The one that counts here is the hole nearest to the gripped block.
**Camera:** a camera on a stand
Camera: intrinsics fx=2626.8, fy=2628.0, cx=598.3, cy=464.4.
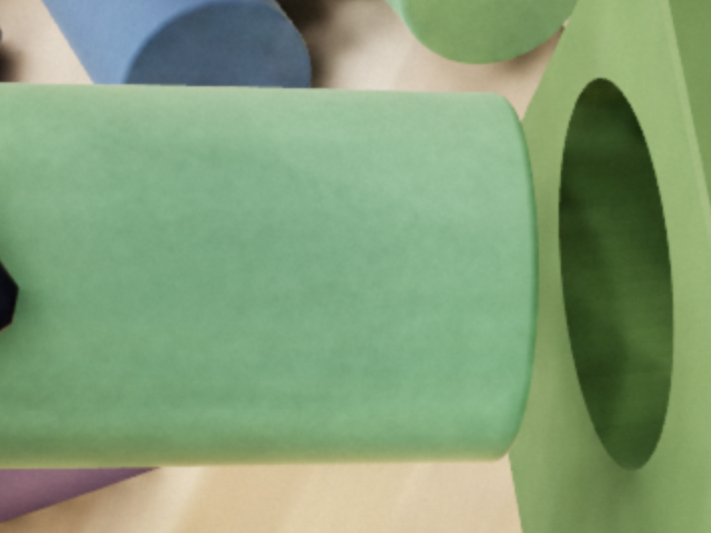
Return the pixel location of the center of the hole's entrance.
[612, 275]

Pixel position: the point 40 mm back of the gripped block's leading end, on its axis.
[99, 274]

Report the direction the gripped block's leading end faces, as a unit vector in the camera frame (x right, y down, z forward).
[0.97, -0.01, 0.25]

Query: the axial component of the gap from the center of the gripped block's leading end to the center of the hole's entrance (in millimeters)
12 mm

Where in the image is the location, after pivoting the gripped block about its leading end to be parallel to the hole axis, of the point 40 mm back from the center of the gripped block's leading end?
[102, 313]

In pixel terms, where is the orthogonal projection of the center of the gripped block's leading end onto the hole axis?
[502, 285]

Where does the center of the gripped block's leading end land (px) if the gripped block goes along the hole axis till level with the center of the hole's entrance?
[611, 268]

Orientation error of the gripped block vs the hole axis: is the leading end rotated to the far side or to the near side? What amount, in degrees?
Near side, 1 deg

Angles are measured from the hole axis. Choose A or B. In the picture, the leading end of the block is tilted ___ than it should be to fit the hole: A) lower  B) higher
A

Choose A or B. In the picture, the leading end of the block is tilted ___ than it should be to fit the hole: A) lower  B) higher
A

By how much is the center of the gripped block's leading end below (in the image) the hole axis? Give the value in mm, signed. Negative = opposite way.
-1
